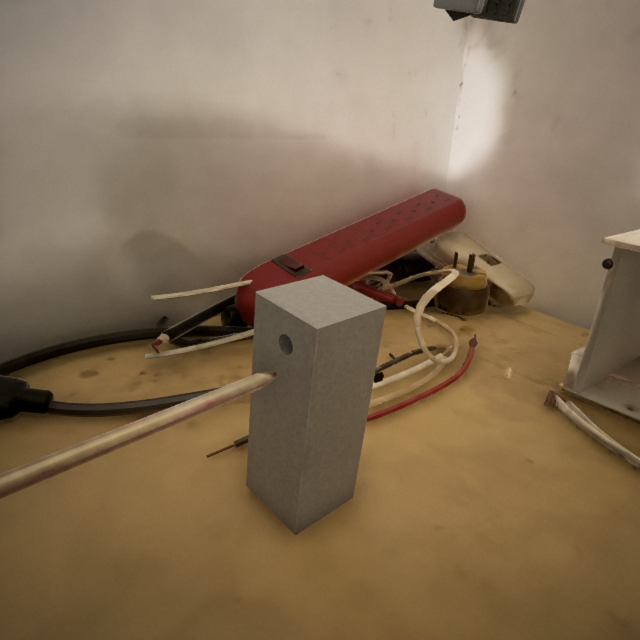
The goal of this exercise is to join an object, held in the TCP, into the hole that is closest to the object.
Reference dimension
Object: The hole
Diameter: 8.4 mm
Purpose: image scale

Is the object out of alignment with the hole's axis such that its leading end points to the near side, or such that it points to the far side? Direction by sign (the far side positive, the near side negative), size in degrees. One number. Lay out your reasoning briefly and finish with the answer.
Leading end at (275, 374)
50 mm back along its center line: (158, 422)
If it were straight, that would be at (151, 421)
The difference has a component of 5.7 px to the near side
At about 1.14 px/mm, that's 5.7 / 1.14 = 5.0 mm
Its back end leans asin(5.0 / 50) = 6° that way, so its leading end points to the far side
=> 6
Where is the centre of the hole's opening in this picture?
(285, 344)
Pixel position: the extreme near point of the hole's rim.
(291, 342)
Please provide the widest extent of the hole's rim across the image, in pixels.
22 px
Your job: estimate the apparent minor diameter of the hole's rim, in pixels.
12 px
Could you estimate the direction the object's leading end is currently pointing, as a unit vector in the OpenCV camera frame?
[0.66, -0.22, 0.71]
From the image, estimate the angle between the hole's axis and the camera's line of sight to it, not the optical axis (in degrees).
55°
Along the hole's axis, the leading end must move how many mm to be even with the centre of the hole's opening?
7.9 mm
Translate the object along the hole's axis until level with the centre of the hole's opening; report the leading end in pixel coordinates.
(291, 368)
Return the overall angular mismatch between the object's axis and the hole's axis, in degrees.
6°
